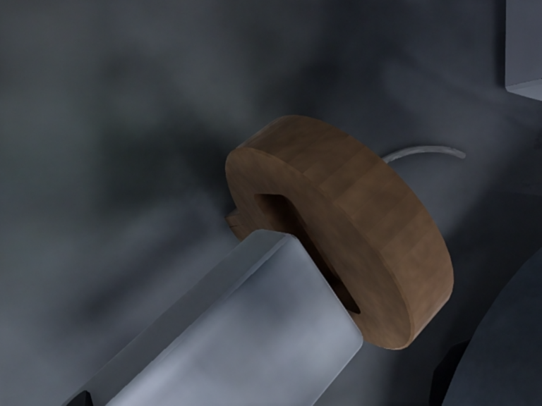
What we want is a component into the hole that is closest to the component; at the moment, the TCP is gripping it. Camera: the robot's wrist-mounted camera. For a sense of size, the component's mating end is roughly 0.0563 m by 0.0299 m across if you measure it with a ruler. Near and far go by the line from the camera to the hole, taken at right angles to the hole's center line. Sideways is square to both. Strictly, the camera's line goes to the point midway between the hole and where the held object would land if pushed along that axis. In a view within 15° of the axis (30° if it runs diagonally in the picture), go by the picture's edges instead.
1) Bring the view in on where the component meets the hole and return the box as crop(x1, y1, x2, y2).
crop(150, 86, 470, 406)
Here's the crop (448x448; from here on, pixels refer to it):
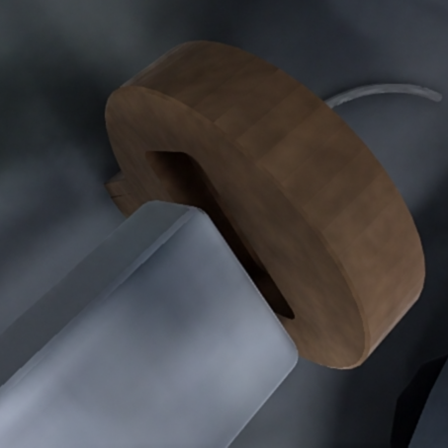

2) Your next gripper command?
Swing the component's back end 2° toward the top of the picture, pivoting on its leading end. Shift the component 9.9 mm toward the top of the picture. Then guide it straight in.

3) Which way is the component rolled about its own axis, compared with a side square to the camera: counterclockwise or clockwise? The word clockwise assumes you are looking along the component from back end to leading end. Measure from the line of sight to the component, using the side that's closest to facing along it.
clockwise
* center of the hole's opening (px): [217, 234]
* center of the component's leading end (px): [228, 272]
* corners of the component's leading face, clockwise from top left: [154, 195], [205, 204], [306, 353], [246, 326]
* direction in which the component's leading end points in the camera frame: [0.70, -0.62, 0.36]
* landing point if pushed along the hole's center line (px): [242, 260]
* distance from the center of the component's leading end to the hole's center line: 9.9 mm
